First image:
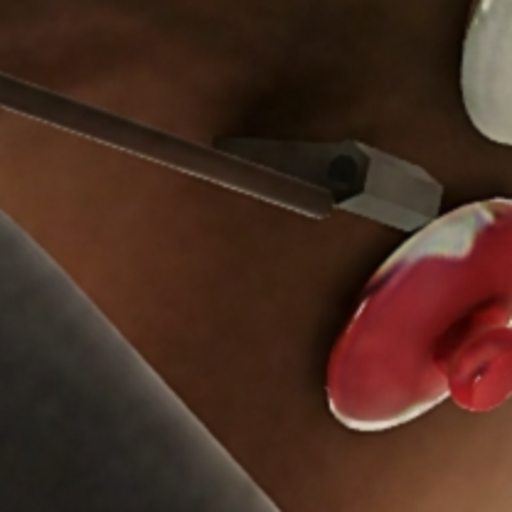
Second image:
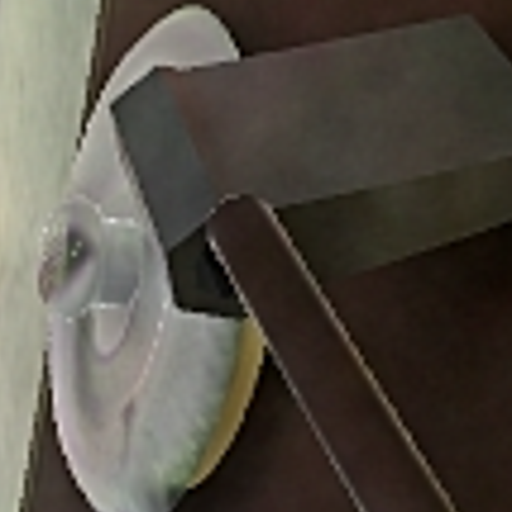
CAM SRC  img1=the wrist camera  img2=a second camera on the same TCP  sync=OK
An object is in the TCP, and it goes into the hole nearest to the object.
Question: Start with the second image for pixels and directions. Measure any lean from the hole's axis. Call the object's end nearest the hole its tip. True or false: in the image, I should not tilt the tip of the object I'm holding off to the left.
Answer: True
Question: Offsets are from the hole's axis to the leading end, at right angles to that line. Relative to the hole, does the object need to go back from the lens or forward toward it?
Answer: Back from the lens, 7.4 mm.
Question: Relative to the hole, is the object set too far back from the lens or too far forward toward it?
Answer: Too far forward toward the lens, 7.4 mm.
